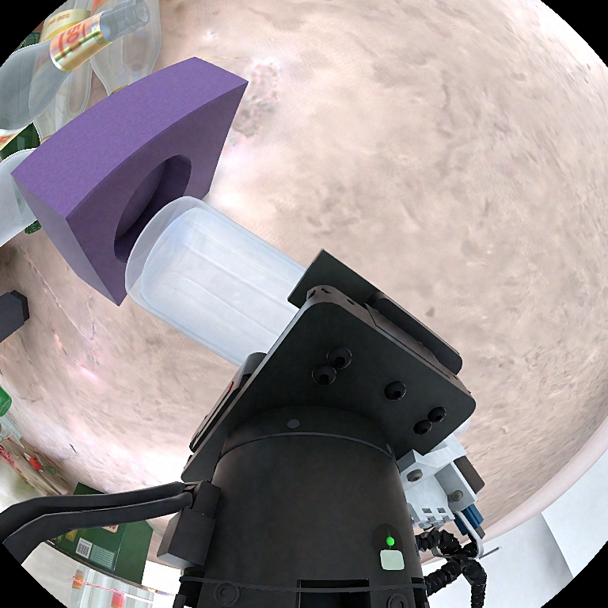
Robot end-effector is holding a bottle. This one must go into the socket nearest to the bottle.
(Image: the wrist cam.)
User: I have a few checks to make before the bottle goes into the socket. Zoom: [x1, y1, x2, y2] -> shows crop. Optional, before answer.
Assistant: [30, 130, 300, 400]
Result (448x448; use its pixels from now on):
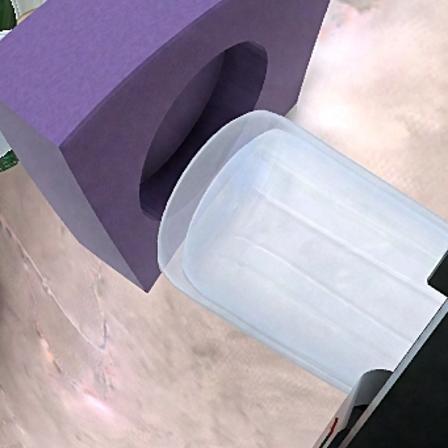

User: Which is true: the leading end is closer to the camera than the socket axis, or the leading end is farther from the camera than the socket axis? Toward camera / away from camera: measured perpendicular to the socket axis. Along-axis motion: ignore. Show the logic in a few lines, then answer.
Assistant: Leading end at (213, 191), socket at (206, 132)
Gap along the axis ≈ 13.8 mm
Pushed straight in, it lands at (185, 172)
Its miss has a component of 2.9 px farther from the camera
Scale that way ≈ 0.96 px/mm
Offset = 2.9 / 0.96 = 3.0 mm
Answer: Farther

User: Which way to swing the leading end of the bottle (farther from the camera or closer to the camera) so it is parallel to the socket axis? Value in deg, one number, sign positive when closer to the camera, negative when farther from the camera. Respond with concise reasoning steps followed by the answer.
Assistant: If it were straight, the bottle would be seen about 73° from end-on
It's seen about 69° from end-on
Its back end leans 73 - 69 = 4° closer to the camera, so its leading end points farther from the camera
Answer: 4

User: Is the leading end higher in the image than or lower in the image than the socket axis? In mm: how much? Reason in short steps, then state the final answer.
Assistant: Leading end at (213, 191), socket at (206, 132)
Gap along the axis ≈ 13.8 mm
Pushed straight in, it lands at (185, 172)
Its miss has a component of 45.3 px down in the image
Scale that way ≈ 2.79 px/mm
Offset = 45.3 / 2.79 = 16.2 mm
Answer: Lower, 16.2 mm

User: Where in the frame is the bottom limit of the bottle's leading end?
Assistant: (169, 269)

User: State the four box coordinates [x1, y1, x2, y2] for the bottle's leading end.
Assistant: [154, 109, 266, 269]

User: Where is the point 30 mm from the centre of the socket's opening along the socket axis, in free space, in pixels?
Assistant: (272, 174)

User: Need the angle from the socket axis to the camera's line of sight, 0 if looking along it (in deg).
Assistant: 68°
